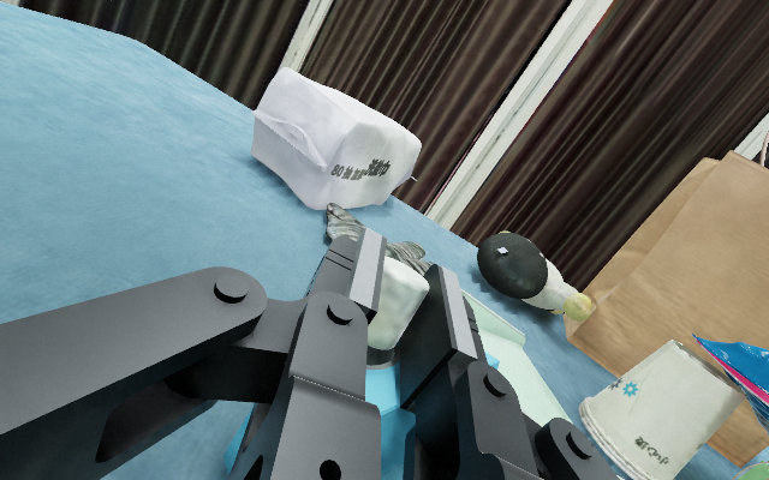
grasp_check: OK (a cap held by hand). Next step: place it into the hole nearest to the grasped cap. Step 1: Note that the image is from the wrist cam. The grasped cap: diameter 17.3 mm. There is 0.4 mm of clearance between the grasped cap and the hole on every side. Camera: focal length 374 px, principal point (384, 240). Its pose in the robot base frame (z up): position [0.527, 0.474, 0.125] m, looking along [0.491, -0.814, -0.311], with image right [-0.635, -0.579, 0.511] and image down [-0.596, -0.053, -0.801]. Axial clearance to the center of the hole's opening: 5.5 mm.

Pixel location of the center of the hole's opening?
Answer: (364, 347)
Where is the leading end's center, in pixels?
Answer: (368, 331)
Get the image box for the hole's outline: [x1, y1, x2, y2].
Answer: [335, 331, 394, 365]
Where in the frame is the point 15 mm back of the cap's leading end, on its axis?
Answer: (393, 290)
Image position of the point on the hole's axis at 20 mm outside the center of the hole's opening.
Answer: (377, 286)
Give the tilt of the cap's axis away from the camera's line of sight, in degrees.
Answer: 66
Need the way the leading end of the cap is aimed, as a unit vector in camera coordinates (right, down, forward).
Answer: [-0.48, 0.85, 0.19]
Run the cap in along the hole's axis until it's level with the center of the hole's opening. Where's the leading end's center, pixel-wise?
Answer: (365, 348)
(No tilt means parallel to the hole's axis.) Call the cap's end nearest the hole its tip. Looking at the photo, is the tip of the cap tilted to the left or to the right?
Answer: To the left.
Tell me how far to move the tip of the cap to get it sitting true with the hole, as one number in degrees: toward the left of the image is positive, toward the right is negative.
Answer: -18°
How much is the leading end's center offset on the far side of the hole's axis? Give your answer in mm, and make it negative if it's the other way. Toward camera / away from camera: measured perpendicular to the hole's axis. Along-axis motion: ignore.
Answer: -0.5
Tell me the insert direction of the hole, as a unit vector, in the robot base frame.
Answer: [-0.33, -0.14, -0.93]
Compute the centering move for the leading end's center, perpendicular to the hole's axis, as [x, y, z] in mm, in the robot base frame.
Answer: [0.4, -0.3, -0.1]
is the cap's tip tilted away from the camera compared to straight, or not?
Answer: no
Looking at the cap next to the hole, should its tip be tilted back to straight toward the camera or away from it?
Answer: Its tip should be tilted back away from the camera.
